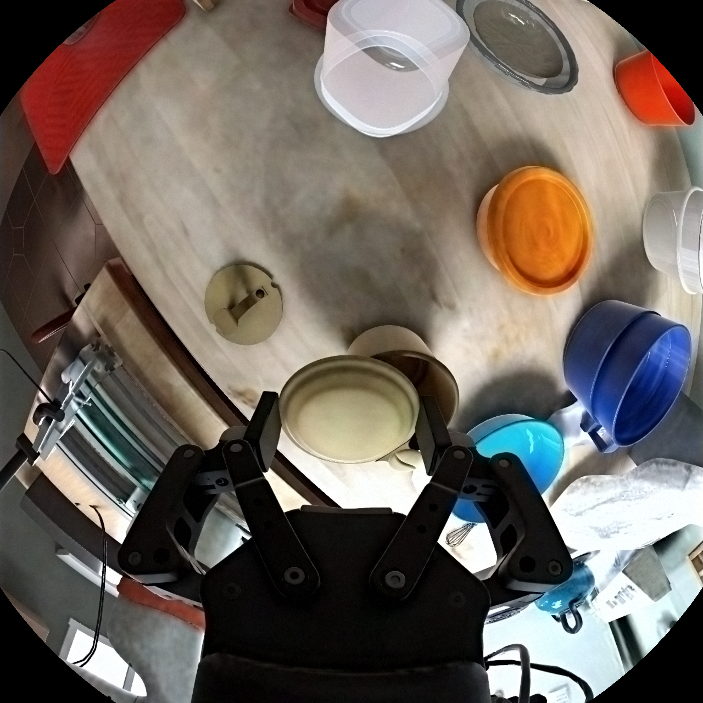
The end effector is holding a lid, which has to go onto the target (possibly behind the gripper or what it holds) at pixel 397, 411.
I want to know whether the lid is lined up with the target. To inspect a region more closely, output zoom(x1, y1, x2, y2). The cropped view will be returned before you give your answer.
zoom(140, 220, 490, 570)
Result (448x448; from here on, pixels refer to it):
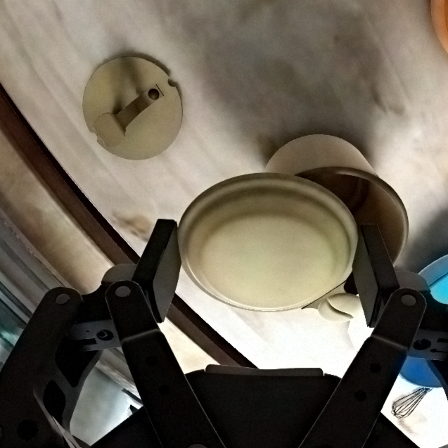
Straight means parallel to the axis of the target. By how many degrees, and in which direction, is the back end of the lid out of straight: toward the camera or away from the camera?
4°, away from the camera
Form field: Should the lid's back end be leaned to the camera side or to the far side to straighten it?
The back end should be leaned 4° to the camera side.
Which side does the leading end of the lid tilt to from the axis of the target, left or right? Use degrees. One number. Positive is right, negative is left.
1
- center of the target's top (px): (329, 244)
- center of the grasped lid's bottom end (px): (267, 251)
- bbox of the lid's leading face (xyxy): [177, 172, 358, 308]
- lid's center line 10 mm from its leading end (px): (267, 268)
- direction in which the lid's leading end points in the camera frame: [0.00, -0.50, 0.87]
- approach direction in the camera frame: [0.00, -0.43, 0.90]
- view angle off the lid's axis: 43°
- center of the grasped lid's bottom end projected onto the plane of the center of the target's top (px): (267, 246)
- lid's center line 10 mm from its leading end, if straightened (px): (267, 267)
